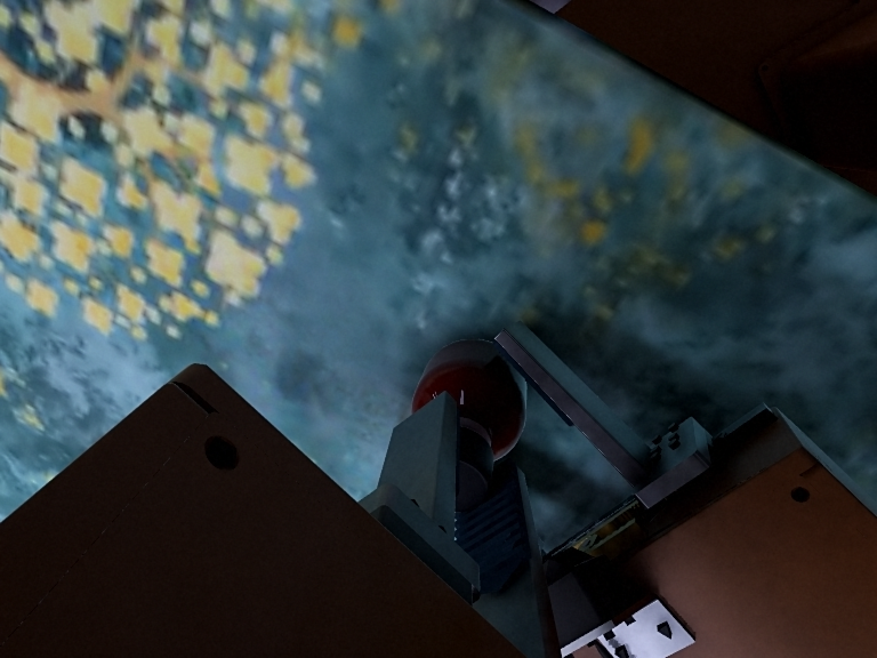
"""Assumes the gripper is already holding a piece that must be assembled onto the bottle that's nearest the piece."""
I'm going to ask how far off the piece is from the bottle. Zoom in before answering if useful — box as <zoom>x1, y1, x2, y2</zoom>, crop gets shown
<zoom>390, 380, 520, 510</zoom>
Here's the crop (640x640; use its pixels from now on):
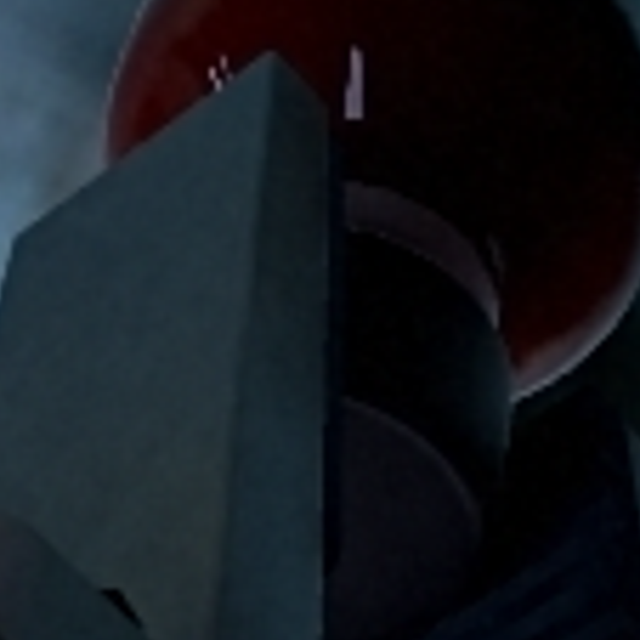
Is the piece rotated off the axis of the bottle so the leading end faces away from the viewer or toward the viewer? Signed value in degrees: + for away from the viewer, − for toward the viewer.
-6
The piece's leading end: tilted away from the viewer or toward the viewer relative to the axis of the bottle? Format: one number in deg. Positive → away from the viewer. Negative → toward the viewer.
-6
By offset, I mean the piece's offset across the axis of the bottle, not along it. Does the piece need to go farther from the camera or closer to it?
Farther from the camera, by 2 mm.
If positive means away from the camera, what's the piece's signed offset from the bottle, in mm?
-2 mm
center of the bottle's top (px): (338, 358)
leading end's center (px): (324, 371)
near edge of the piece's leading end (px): (358, 226)
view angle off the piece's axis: 43°
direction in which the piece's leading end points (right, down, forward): [0.16, -0.46, 0.87]
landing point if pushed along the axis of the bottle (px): (333, 334)
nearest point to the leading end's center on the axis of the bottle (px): (329, 395)
